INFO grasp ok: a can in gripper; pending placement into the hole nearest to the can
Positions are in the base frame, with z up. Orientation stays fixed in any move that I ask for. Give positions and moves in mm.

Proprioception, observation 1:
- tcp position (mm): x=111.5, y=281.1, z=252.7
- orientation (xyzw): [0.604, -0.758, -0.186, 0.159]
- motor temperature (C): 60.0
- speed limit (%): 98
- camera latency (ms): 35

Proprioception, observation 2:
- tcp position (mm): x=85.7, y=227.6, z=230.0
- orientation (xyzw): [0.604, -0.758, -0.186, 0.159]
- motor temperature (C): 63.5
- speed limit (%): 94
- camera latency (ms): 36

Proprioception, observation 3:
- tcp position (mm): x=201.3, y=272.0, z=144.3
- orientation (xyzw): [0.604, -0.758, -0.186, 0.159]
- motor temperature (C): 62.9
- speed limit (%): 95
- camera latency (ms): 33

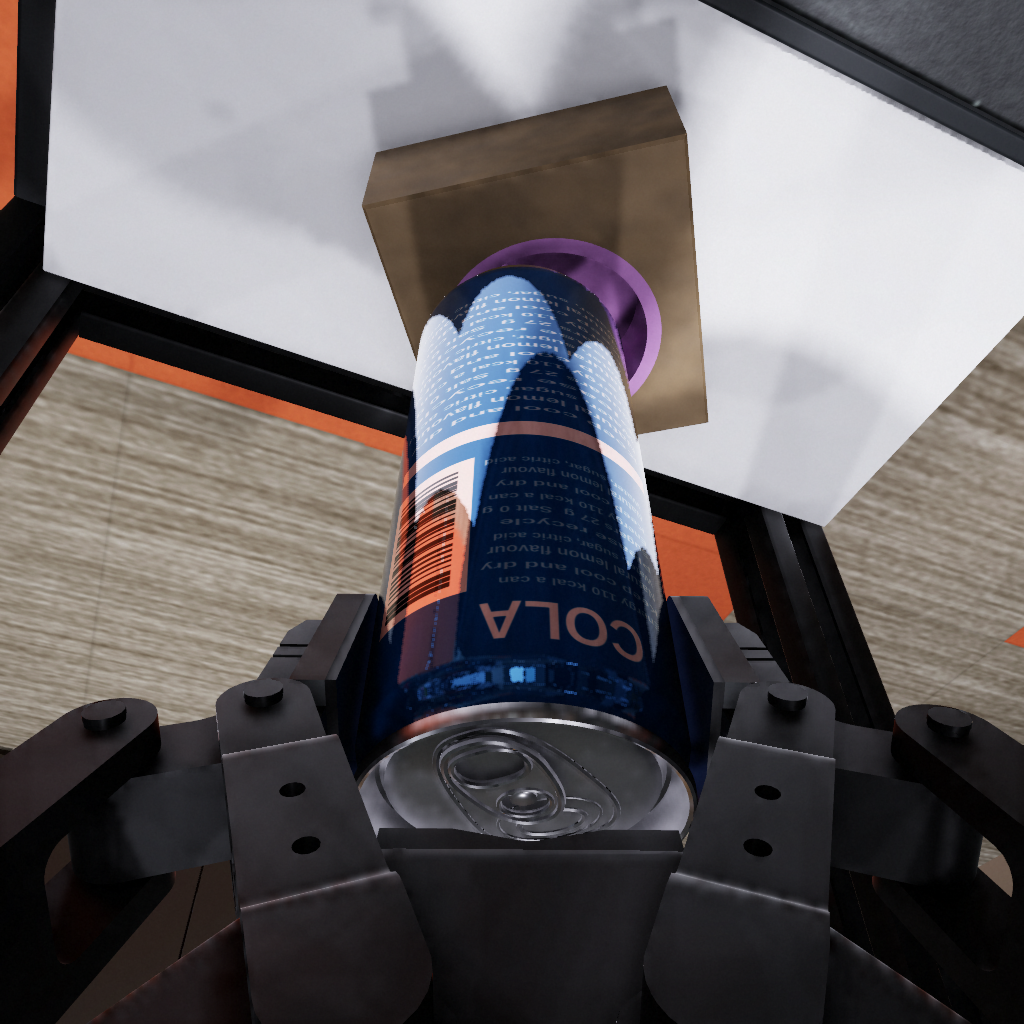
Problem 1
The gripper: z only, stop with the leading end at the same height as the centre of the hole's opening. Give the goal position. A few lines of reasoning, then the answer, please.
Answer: Now at x=201.3, y=272.0, z=144.3
Move by x=0.0, y=0.0, z=-14.5
x: 201.3 + 0.0 = 201.3
y: 272.0 + 0.0 = 272.0
z: 144.3 - 14.5 = 129.8
Answer: x=201.3, y=272.0, z=129.8
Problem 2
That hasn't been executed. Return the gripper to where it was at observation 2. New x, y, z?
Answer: x=85.7, y=227.6, z=230.0
